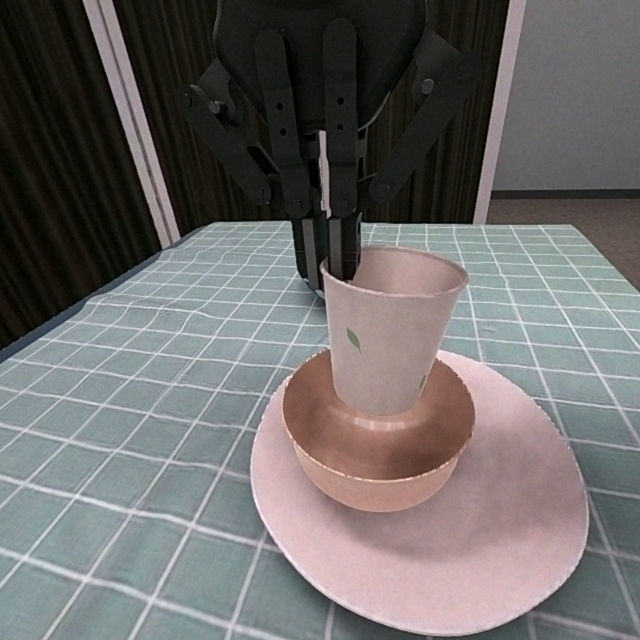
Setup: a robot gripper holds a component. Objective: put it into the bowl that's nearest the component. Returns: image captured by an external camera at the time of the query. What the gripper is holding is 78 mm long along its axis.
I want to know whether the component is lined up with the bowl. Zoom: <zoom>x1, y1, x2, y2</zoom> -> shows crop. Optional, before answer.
<zoom>200, 150, 530, 480</zoom>
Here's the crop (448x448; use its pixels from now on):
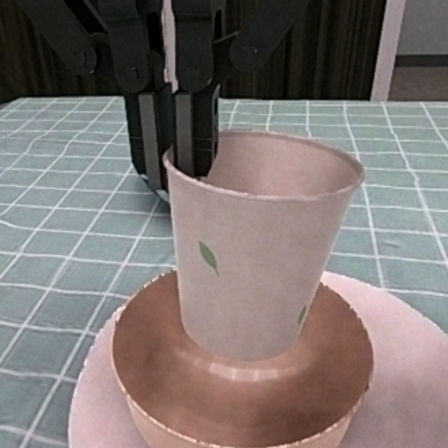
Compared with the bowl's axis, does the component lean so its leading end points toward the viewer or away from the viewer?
Toward
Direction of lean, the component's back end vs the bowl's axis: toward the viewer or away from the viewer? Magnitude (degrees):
Away, 5.3 deg
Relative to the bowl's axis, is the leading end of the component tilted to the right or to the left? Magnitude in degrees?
Left, 5.0 deg
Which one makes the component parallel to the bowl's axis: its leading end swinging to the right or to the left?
Right
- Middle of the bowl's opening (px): (236, 333)
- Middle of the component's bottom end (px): (238, 323)
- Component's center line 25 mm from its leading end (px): (245, 276)
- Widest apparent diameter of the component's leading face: 116 px
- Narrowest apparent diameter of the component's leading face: 72 px
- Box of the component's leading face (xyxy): [182, 290, 297, 364]
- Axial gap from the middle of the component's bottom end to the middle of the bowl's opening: 7.0 mm
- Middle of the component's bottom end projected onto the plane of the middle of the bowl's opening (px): (238, 334)
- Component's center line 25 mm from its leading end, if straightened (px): (239, 279)
